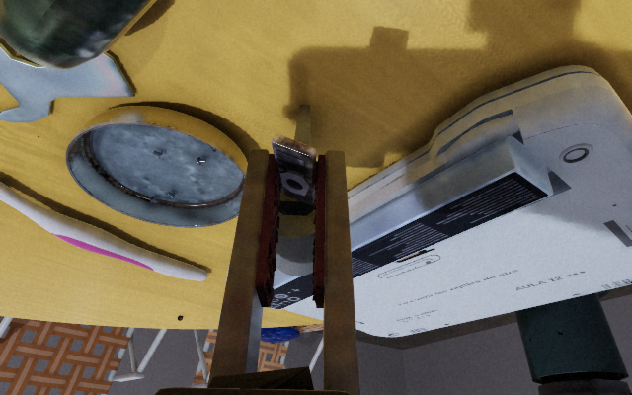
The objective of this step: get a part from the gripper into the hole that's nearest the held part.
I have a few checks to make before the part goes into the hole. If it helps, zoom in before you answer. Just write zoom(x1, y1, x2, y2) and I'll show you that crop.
zoom(240, 100, 380, 240)
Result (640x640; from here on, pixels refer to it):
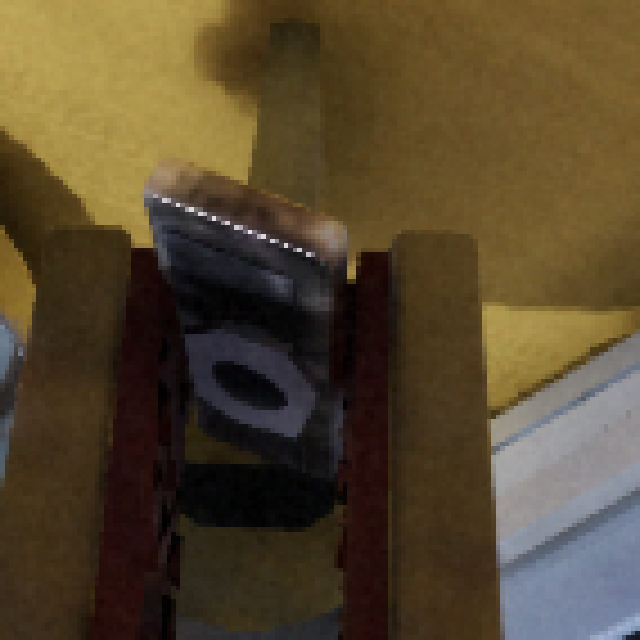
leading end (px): (271, 444)
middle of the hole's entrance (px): (253, 496)
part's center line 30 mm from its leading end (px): (252, 267)
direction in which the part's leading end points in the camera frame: [0.00, 0.35, 0.94]
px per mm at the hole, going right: 12.6
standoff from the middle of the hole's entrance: 0.0075 m
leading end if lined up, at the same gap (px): (250, 443)
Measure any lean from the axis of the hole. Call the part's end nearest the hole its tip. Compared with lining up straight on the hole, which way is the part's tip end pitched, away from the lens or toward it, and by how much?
Away from the lens, 13°
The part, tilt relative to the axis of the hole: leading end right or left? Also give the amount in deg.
right, 1°
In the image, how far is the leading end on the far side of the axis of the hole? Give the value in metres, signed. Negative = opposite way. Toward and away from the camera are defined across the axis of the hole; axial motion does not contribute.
-0.0002
